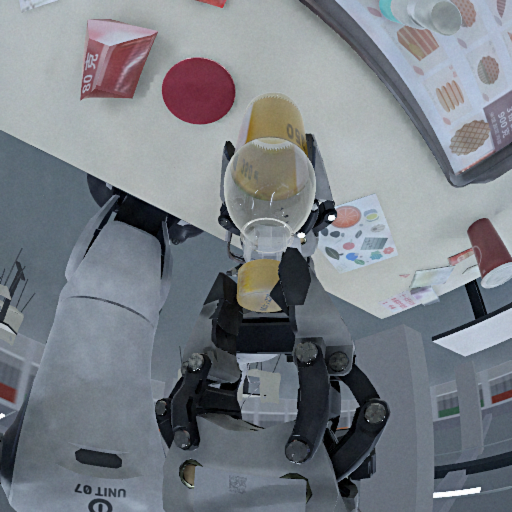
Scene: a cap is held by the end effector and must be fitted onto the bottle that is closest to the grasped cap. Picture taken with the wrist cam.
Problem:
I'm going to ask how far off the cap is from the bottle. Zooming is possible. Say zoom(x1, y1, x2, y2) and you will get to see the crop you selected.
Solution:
zoom(220, 210, 320, 310)
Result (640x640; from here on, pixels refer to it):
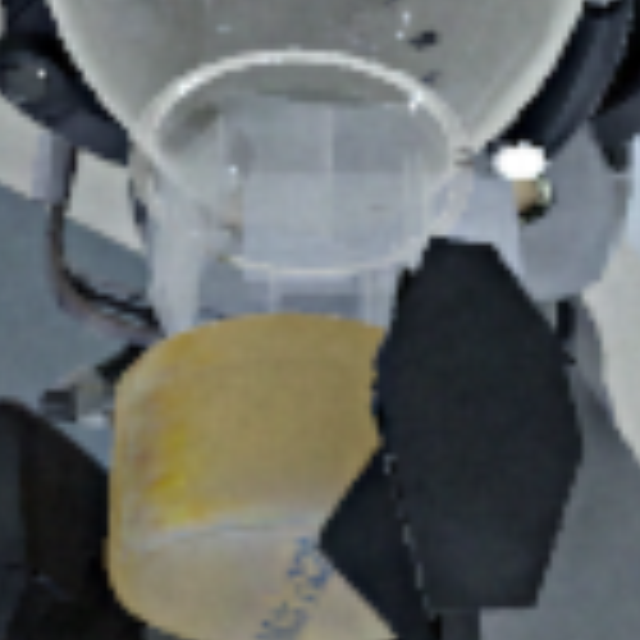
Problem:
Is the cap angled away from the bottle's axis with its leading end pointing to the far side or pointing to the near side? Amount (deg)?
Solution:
near side, 1 degree
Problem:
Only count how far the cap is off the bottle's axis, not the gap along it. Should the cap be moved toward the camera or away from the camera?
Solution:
toward the camera
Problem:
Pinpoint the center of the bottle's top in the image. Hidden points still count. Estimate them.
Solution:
[293, 322]
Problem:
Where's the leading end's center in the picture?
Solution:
[291, 405]
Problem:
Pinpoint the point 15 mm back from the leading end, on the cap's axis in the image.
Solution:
[288, 570]
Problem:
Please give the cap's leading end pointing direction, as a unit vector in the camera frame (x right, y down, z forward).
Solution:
[0.03, -0.83, 0.55]
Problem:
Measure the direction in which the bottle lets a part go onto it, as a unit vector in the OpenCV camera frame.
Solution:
[0.06, -0.82, 0.56]
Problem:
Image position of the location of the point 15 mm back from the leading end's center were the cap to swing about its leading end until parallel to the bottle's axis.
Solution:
[284, 569]
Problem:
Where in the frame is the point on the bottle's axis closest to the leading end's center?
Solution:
[290, 377]
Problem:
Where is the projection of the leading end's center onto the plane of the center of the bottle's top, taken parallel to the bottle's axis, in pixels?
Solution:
[293, 350]
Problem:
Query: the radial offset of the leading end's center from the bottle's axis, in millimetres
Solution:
4.3 mm
